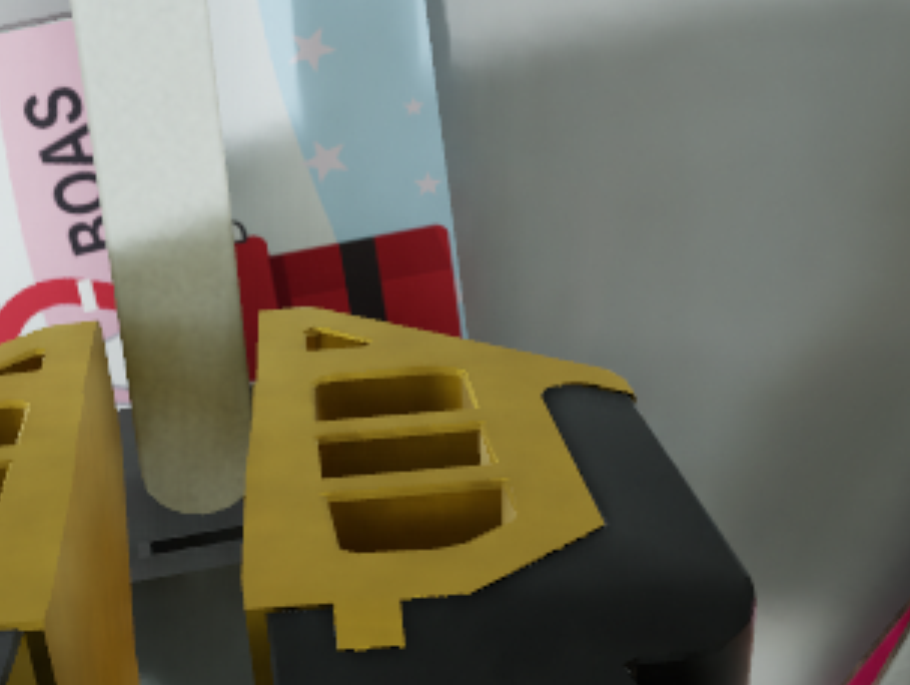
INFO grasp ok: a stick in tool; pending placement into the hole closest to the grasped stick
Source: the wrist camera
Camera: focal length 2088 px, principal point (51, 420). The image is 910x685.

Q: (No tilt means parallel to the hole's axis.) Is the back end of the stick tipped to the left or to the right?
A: right
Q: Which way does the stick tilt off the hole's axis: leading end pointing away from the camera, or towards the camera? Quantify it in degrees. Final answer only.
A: towards, 1°
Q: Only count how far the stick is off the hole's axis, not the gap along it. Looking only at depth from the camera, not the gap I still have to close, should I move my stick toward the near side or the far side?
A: Toward the far side.
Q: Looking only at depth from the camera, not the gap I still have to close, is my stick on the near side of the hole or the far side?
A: It's on the near side.
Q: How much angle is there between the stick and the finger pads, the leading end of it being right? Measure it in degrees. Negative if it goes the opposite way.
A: 0
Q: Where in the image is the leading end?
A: (204, 510)
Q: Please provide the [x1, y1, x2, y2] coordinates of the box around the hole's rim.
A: [149, 520, 270, 555]
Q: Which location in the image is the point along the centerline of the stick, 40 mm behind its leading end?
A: (151, 99)
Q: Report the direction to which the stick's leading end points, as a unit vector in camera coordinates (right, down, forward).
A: [0.14, 0.81, 0.57]
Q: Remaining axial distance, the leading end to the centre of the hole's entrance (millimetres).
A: 5.0 mm
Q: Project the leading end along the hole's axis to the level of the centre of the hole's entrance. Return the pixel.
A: (214, 553)
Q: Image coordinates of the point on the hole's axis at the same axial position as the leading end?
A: (199, 494)
